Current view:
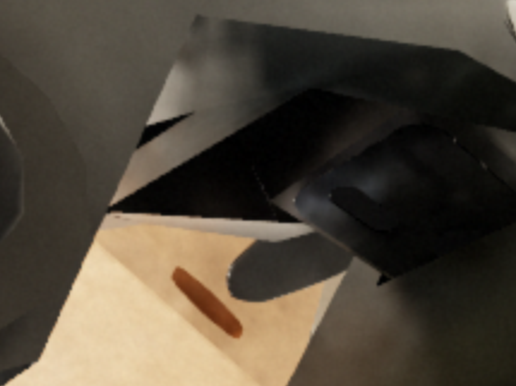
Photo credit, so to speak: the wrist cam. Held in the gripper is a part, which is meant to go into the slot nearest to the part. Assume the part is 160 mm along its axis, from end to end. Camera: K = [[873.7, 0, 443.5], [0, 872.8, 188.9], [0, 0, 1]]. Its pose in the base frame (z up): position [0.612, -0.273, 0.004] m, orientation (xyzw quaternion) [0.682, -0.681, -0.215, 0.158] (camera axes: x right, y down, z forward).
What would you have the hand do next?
Tilt the part's tail end 3 degrees to the near side, pivoting on its leading end. Then guide it straight in.

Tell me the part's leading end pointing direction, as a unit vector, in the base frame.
[-0.56, 0.83, 0.04]

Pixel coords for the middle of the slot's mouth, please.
(208, 303)

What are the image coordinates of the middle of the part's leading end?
(232, 291)

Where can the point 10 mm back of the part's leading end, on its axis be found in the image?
(281, 262)

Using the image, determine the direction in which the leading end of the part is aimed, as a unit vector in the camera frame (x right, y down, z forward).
[-0.82, 0.48, 0.32]

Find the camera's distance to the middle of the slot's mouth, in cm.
14.3 cm

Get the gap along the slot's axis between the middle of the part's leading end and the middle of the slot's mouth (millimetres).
5.0 mm

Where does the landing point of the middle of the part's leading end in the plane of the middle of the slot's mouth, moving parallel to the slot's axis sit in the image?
(210, 305)

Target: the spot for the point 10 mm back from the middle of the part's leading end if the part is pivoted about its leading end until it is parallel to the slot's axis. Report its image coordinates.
(279, 261)
